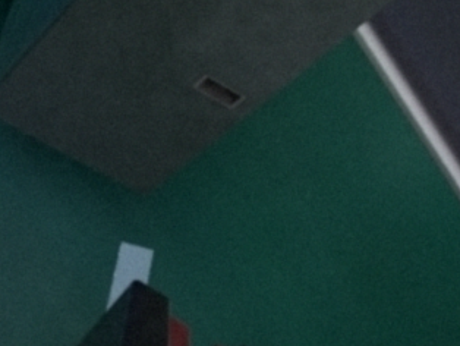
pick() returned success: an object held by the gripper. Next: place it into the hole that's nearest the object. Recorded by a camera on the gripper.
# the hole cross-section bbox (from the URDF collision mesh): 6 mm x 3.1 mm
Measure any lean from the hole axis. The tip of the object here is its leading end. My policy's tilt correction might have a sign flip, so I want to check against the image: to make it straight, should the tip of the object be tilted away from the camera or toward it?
The tip should be tilted toward the camera.
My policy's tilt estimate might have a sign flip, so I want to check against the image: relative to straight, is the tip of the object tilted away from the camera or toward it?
The tip is tilted away from the camera.
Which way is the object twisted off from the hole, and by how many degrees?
Counterclockwise, 20.7°
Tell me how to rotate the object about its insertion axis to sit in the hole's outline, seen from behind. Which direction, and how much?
Clockwise, 20.7 degrees
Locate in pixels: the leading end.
(136, 250)
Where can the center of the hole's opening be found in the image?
(219, 92)
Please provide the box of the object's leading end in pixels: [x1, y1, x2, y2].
[119, 242, 153, 258]
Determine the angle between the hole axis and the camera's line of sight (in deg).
50.5
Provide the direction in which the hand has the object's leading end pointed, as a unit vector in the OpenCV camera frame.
[0.15, -0.64, 0.76]
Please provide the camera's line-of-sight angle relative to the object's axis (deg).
41.4
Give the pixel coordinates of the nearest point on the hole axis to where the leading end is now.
(181, 259)
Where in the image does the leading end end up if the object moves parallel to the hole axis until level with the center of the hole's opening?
(177, 83)
